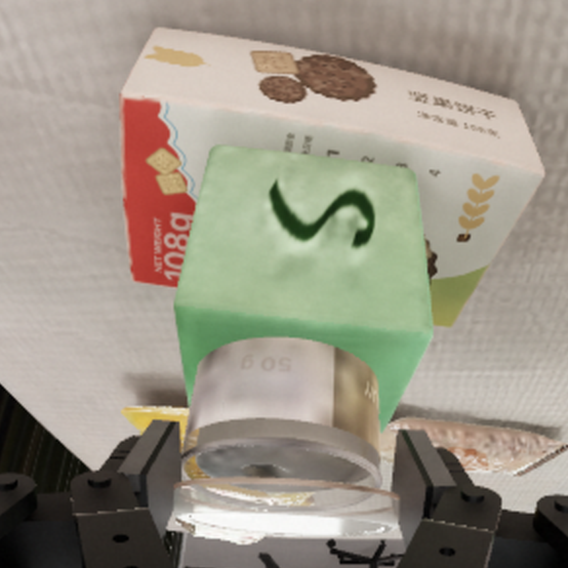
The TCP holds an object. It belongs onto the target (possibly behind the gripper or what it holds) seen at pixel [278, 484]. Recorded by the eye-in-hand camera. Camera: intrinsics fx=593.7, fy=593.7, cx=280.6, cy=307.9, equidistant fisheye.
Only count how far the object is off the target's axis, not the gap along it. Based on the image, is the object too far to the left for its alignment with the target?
No
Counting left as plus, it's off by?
-3 mm
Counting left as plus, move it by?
3 mm
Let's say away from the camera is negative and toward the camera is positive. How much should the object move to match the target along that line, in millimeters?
-6 mm
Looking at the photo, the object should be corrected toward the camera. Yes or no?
No
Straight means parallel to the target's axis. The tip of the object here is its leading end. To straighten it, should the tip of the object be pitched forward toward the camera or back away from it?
The tip should be pitched back away from the camera.
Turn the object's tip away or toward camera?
away
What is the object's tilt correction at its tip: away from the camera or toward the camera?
The tip needs 9° away from the camera.
